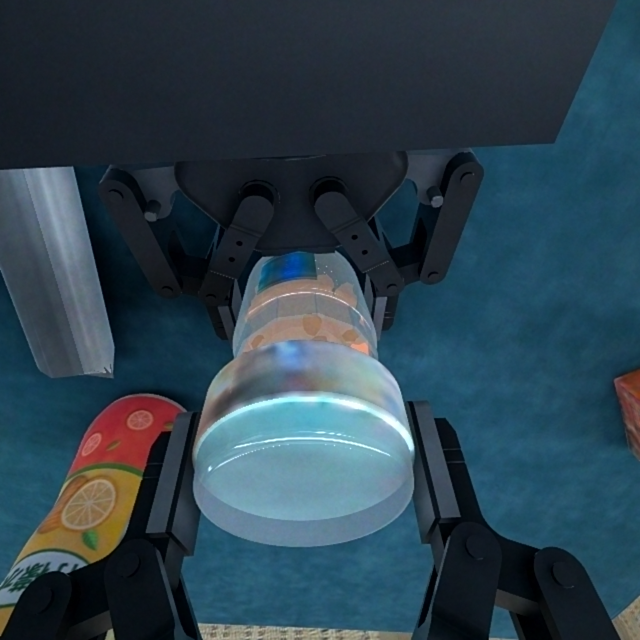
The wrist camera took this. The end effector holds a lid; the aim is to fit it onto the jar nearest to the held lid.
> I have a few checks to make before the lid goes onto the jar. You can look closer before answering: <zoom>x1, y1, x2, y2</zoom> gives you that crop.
<zoom>200, 230, 500, 530</zoom>
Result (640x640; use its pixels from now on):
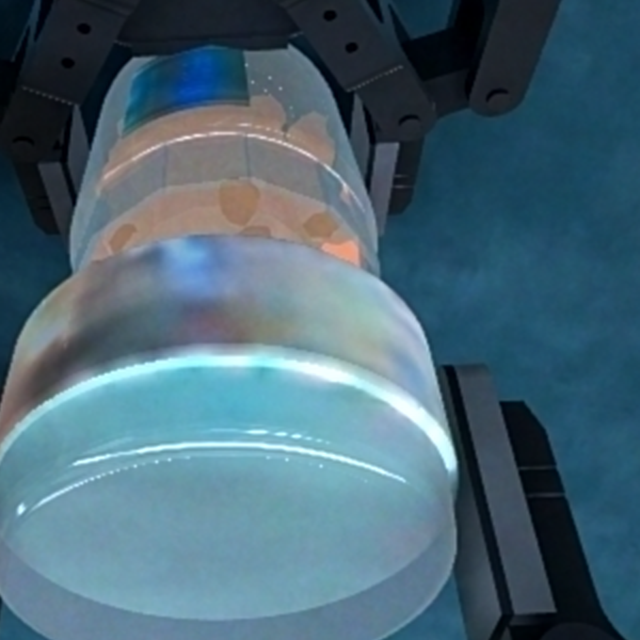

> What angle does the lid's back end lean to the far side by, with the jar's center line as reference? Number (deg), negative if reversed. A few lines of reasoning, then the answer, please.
Leading end at (223, 388)
30 mm back along its center line: (223, 565)
If it were straight, that would be at (226, 545)
The difference has a component of 22.4 px to the far side
At about 4.9 px/mm, that's 22.4 / 4.9 = 4.6 mm
Its back end leans asin(4.6 / 30) = 9° that way, so its leading end points to the near side
So: 9

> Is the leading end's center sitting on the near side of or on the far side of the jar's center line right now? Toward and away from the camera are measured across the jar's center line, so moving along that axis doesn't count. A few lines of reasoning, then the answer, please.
Leading end at (223, 388), jar at (226, 318)
Gap along the axis ≈ 23.6 mm
Pushed straight on, it lands at (222, 301)
Its miss has a component of 17.2 px to the near side
Scale that way ≈ 4.22 px/mm
Offset = 17.2 / 4.22 = 4.1 mm
So: near side

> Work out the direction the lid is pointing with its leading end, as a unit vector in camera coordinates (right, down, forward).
[-0.03, -0.62, 0.79]

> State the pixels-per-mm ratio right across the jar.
5.2

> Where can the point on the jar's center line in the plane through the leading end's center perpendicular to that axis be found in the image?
(228, 406)
